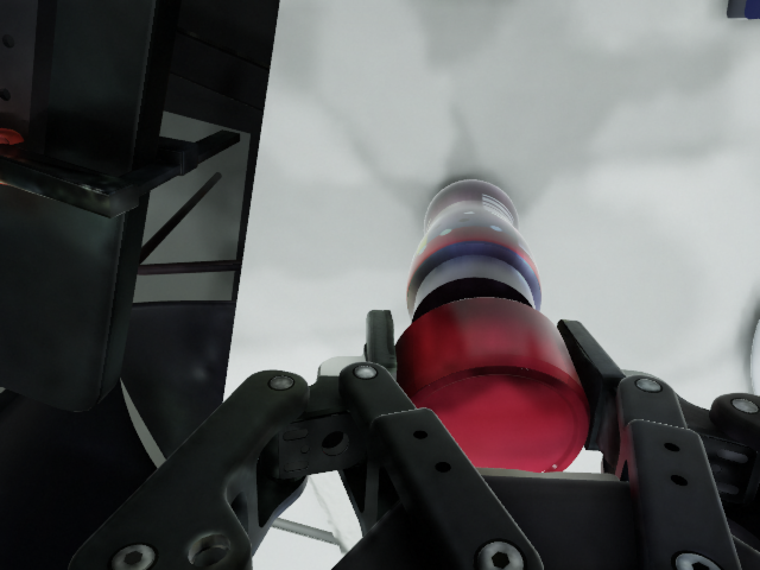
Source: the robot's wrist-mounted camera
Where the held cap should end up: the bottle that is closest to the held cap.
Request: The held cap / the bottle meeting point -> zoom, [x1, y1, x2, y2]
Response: [330, 170, 650, 490]
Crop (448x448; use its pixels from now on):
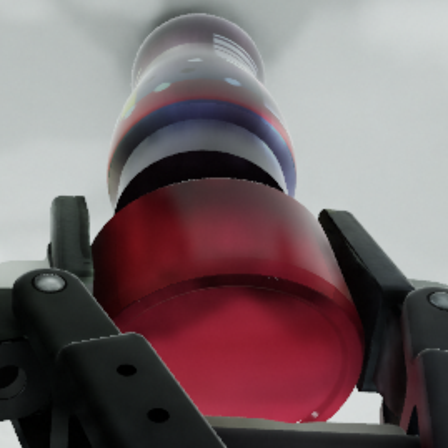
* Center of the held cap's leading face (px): (204, 276)
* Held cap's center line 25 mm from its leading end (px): (219, 366)
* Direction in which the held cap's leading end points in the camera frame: [0.04, -0.54, 0.84]
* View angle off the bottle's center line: 31°
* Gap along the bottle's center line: 18 mm
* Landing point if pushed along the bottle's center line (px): (202, 231)
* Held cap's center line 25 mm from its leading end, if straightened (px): (209, 354)
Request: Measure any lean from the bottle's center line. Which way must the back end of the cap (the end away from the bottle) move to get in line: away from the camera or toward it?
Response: Toward it
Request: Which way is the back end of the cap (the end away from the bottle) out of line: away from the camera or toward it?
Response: Away from the camera
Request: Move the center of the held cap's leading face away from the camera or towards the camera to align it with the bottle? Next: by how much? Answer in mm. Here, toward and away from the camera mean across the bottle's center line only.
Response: 0 mm
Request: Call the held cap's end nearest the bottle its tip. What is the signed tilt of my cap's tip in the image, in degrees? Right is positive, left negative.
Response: -4°
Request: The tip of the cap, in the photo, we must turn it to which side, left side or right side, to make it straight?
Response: right
